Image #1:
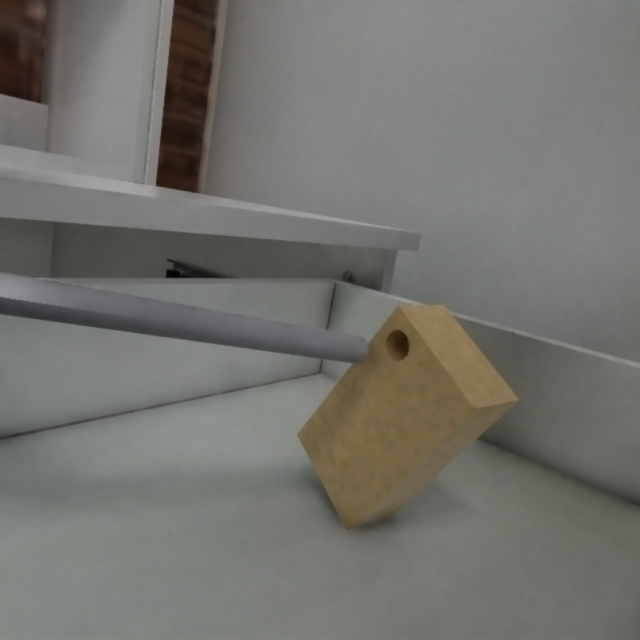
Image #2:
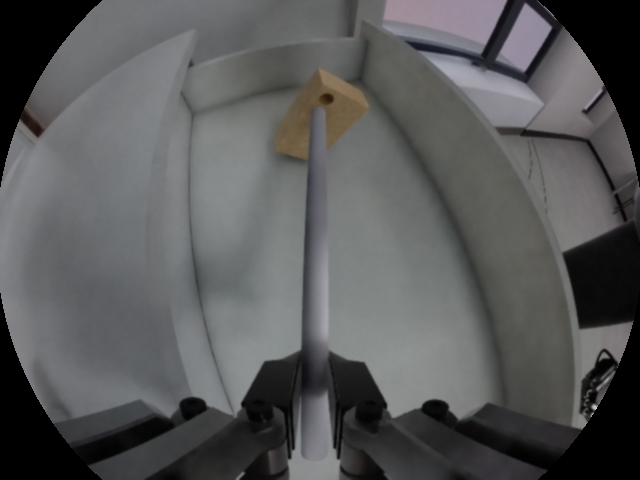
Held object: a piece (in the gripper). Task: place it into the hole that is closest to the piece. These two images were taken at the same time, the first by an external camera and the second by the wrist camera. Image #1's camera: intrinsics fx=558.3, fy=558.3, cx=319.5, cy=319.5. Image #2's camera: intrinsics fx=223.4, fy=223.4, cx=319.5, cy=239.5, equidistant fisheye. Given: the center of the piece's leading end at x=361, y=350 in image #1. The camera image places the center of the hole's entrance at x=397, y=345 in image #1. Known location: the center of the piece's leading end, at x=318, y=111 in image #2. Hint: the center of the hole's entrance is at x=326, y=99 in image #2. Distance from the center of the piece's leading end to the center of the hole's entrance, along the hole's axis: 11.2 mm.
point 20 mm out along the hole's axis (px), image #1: x=361, y=347
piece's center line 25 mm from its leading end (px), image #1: x=309, y=342
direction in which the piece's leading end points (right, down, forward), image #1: [0.80, 0.15, 0.58]
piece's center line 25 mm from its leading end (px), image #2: x=317, y=128
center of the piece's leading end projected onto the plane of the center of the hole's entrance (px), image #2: x=316, y=103
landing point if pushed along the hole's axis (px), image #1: x=380, y=349

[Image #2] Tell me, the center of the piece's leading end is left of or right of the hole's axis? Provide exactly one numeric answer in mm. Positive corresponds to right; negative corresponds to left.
-9

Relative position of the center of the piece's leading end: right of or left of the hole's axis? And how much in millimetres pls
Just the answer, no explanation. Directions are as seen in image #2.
9 mm left

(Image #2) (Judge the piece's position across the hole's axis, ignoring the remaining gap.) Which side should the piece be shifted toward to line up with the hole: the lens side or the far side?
the lens side

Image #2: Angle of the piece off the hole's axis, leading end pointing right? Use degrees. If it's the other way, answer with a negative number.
+5.7

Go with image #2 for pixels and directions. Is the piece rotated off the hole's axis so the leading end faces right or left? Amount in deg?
5.7° right

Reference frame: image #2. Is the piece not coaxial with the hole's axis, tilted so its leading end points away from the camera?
yes

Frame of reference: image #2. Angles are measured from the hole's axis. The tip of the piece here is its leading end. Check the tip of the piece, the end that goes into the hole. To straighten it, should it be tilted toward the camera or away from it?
Toward the camera
